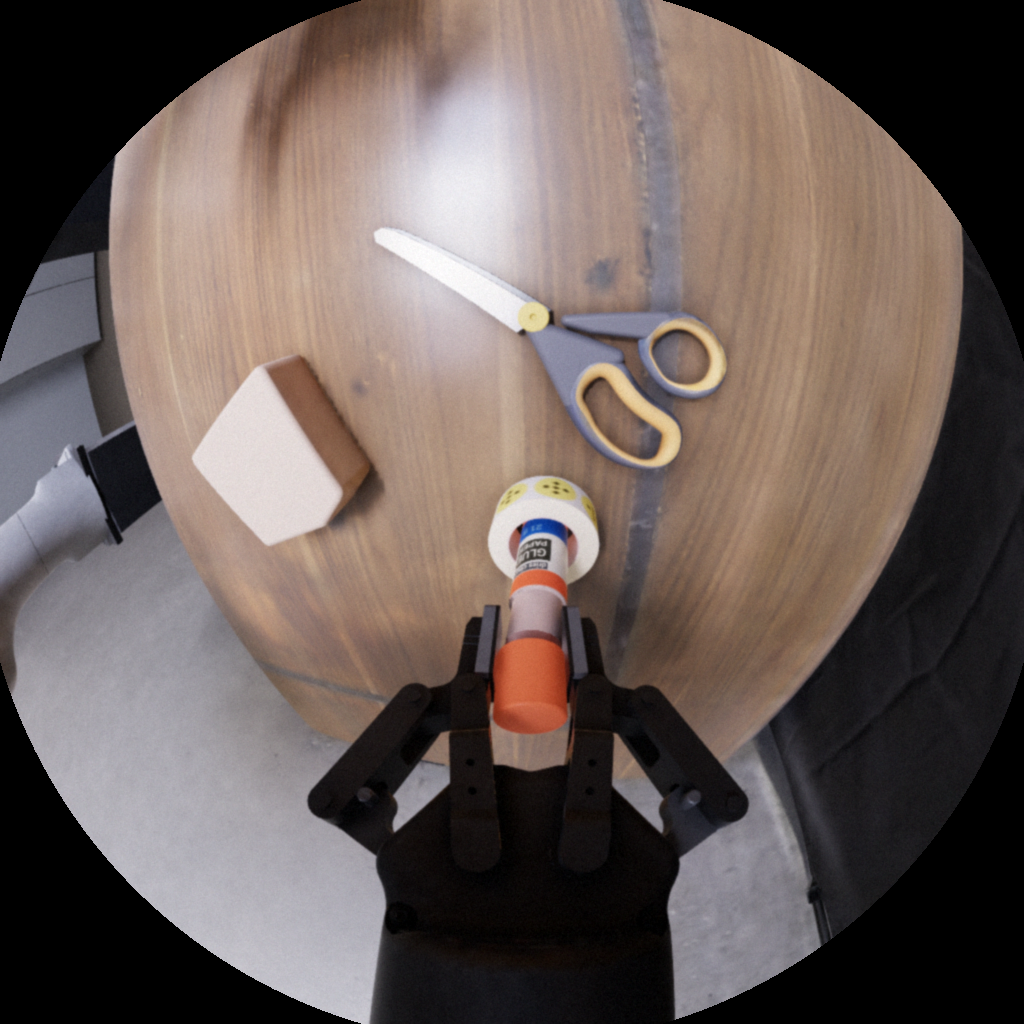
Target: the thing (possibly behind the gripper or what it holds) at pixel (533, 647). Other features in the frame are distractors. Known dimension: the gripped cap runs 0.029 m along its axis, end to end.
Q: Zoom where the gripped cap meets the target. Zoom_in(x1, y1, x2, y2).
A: zoom_in(440, 590, 580, 730)
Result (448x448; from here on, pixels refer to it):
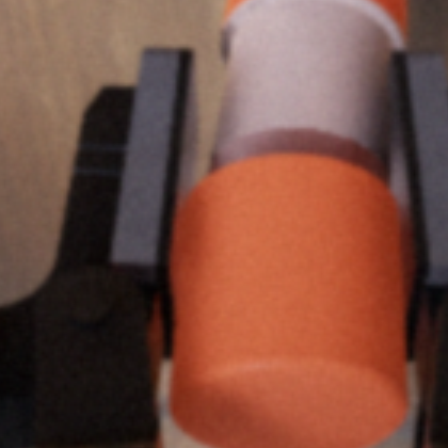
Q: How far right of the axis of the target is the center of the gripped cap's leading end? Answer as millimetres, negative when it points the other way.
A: -0.6
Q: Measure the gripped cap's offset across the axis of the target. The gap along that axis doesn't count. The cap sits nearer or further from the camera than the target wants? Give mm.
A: Nearer, 1.6 mm.
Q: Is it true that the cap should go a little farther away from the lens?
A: Yes
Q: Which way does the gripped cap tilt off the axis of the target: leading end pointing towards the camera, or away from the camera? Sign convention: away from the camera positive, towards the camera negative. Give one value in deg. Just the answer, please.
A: 0
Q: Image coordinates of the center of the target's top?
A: [299, 184]
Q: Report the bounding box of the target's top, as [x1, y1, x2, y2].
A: [207, 126, 390, 235]
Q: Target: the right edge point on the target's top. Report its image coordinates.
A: [390, 192]
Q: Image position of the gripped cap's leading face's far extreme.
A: [284, 274]
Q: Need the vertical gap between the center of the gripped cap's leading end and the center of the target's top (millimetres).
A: 6.8 mm
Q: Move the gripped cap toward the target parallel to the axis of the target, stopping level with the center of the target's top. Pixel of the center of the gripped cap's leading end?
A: [295, 176]
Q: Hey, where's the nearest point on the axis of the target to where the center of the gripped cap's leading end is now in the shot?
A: [294, 226]
